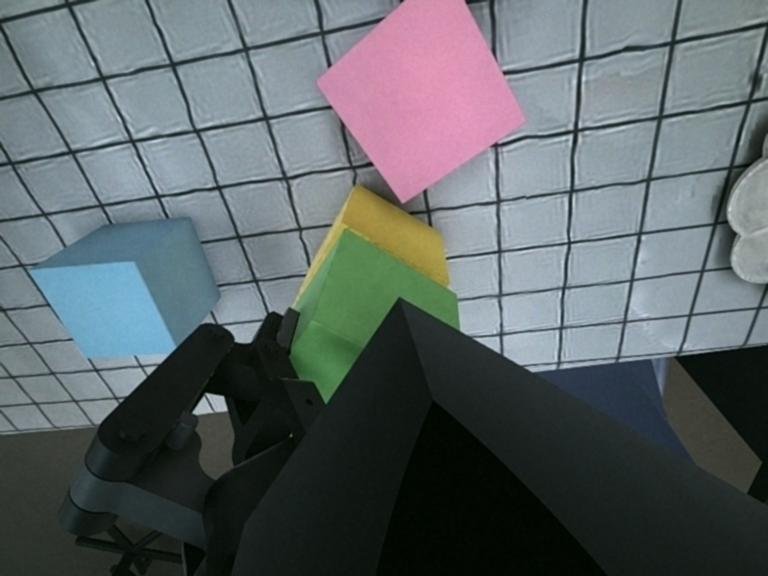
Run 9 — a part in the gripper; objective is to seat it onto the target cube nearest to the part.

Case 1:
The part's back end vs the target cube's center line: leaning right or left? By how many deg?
left, 1°

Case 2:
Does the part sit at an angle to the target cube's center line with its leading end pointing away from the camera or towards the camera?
towards

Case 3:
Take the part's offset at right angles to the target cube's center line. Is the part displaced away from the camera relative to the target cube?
No

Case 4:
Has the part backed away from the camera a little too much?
No

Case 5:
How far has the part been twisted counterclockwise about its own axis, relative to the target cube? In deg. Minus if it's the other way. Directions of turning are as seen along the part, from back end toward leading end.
-2

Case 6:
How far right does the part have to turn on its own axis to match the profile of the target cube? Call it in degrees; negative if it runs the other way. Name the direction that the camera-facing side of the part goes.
-2

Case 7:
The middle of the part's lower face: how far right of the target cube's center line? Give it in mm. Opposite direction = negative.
2

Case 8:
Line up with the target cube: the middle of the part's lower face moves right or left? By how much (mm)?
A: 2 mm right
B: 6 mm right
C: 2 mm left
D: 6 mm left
C

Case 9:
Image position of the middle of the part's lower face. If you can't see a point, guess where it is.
(368, 305)

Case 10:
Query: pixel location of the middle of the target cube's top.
(366, 299)

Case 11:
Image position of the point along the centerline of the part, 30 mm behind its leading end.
(361, 341)

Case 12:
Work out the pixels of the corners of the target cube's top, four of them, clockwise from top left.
(340, 221), (451, 283), (387, 362), (288, 314)

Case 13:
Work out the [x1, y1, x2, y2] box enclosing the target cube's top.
[288, 221, 451, 362]

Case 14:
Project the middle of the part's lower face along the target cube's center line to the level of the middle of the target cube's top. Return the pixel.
(370, 294)

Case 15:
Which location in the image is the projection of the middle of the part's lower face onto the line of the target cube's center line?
(364, 310)
